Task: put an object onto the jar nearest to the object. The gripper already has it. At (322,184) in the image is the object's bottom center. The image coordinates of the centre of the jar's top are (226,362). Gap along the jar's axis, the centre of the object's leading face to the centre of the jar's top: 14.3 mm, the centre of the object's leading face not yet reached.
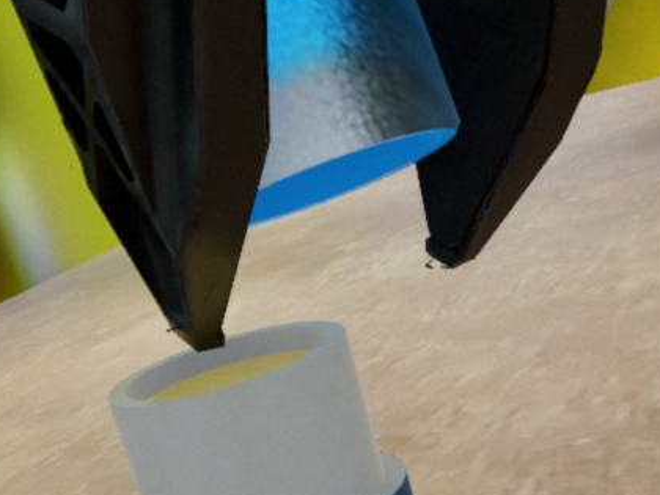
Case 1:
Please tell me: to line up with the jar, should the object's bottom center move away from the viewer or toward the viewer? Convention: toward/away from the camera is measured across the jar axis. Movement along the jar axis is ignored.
toward
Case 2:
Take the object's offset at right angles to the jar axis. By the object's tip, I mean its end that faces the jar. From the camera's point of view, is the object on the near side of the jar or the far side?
The far side.
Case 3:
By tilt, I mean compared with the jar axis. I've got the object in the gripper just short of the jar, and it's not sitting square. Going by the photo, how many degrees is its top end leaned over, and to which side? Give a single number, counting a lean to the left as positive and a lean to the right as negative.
4.4°
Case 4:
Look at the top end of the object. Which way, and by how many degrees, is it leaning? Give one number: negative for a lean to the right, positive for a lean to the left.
+4.4°
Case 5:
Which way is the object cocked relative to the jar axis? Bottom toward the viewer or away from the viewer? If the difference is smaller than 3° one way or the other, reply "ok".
toward
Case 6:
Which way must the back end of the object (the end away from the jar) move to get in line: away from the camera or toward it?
Toward it
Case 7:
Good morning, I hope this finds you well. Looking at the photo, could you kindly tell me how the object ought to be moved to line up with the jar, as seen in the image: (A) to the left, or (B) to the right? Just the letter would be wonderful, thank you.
A
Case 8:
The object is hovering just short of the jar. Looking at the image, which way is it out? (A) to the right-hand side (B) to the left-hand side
A
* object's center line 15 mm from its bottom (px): (276,58)
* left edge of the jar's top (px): (106,396)
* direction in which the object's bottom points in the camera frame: [0.34, 0.94, 0.02]
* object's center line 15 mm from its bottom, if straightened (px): (286,51)
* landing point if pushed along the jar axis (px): (355,305)
